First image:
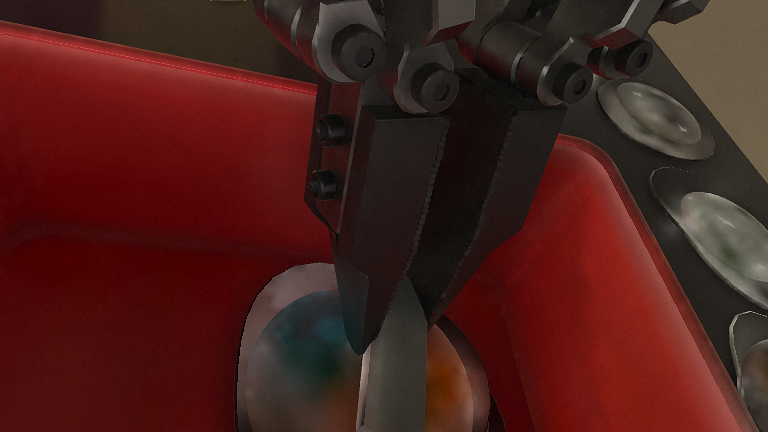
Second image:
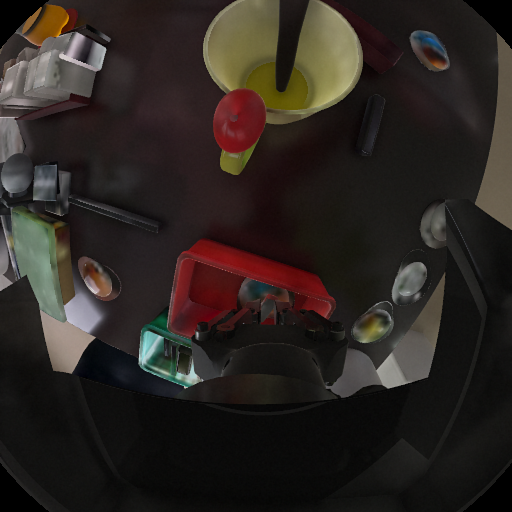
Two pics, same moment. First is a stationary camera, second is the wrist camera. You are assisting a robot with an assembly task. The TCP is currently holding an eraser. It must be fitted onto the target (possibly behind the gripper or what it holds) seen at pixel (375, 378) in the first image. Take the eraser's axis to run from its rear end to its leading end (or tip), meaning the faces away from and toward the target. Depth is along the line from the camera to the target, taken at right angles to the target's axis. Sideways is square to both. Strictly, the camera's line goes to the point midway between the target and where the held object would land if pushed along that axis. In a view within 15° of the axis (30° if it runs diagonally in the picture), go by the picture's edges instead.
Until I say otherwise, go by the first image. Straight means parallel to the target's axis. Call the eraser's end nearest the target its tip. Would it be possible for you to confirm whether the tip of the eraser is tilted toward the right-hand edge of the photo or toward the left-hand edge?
It is tilted toward the left-hand edge.
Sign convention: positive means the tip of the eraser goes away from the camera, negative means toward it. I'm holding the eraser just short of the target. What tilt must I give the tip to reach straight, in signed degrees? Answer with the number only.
-5
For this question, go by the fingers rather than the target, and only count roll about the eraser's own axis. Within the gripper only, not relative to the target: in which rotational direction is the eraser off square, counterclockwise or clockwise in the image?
Clockwise
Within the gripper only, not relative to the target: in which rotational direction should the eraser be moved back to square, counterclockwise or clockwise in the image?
Counterclockwise
